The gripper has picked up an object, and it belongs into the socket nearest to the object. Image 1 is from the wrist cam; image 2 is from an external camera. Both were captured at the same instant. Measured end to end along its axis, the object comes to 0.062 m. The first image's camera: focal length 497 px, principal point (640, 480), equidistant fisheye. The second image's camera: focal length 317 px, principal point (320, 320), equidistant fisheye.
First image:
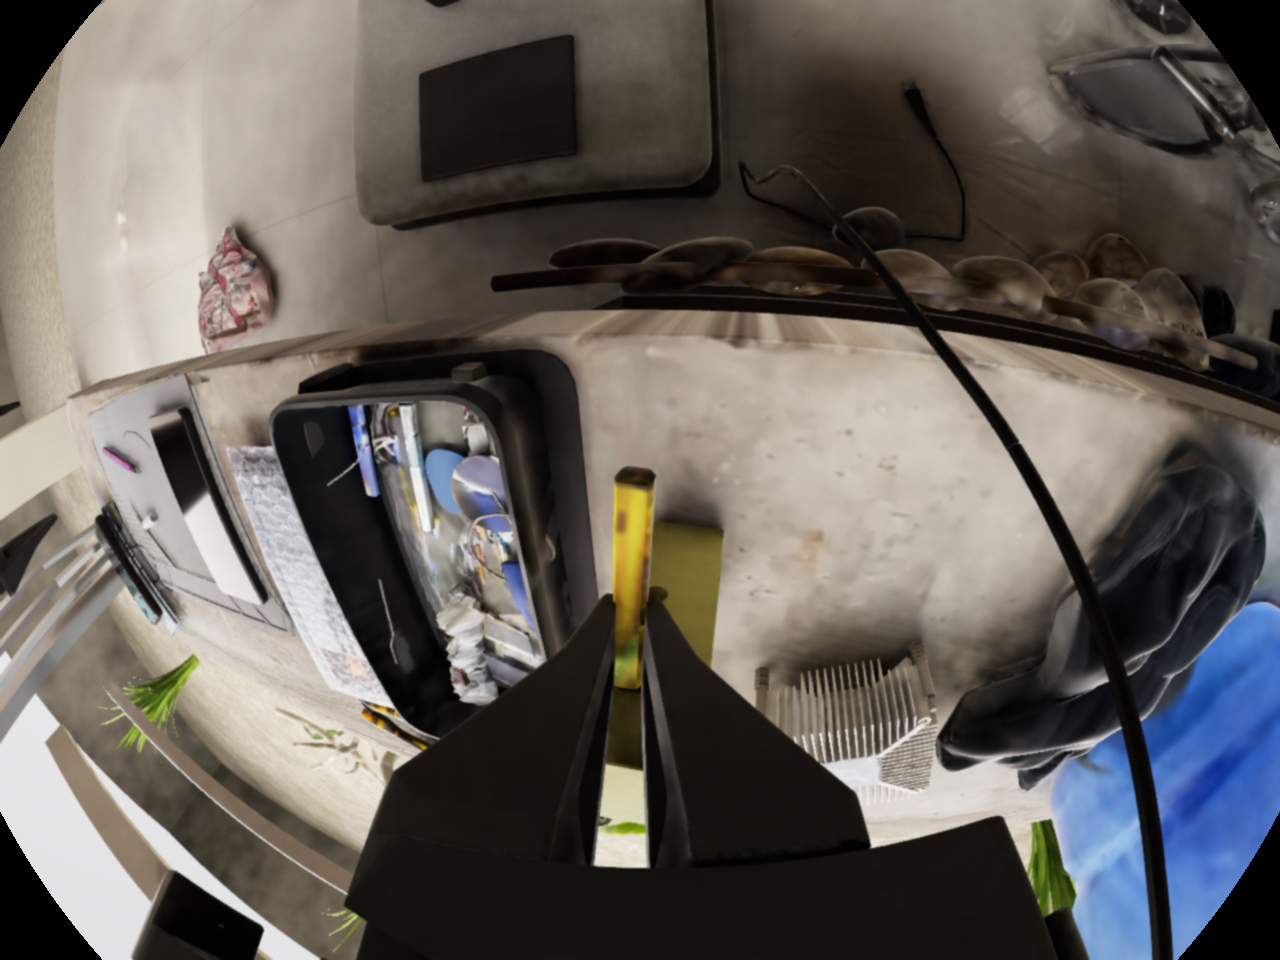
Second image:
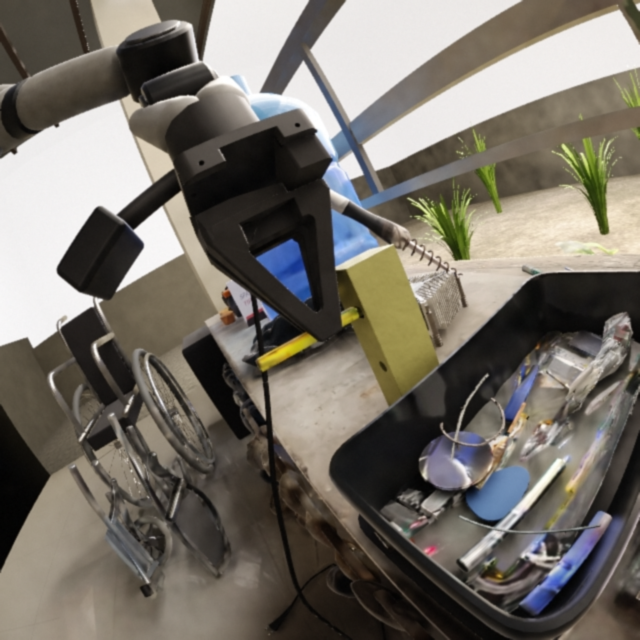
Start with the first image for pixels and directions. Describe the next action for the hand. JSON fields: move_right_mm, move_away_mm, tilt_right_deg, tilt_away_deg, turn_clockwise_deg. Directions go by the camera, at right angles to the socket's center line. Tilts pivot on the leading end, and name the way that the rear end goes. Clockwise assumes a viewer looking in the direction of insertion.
{"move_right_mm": 1.6, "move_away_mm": 1.6, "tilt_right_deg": 0, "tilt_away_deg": 1, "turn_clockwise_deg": 0}

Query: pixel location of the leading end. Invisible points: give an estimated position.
(627, 681)

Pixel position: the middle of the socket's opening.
(633, 681)

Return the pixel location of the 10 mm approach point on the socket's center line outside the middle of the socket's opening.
(634, 656)

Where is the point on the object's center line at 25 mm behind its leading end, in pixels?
(630, 614)

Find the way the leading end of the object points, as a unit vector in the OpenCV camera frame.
[-0.04, 0.87, 0.48]

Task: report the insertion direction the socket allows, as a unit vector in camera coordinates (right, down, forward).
[-0.03, 0.88, 0.47]

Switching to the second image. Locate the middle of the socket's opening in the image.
(359, 312)

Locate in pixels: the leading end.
(356, 311)

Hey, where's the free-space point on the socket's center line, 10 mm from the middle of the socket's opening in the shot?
(344, 321)

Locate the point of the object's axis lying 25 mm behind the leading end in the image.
(318, 332)

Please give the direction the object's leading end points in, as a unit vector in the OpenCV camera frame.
[0.85, -0.47, 0.25]

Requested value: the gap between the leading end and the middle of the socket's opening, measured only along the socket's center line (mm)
2.0

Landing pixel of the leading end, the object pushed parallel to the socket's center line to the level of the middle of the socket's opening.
(358, 309)

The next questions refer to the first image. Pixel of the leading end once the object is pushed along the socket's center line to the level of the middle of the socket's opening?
(627, 685)

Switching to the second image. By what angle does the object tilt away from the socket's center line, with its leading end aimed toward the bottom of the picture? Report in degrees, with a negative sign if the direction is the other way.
+1

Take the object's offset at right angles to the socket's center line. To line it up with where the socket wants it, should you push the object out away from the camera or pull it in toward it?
Push out
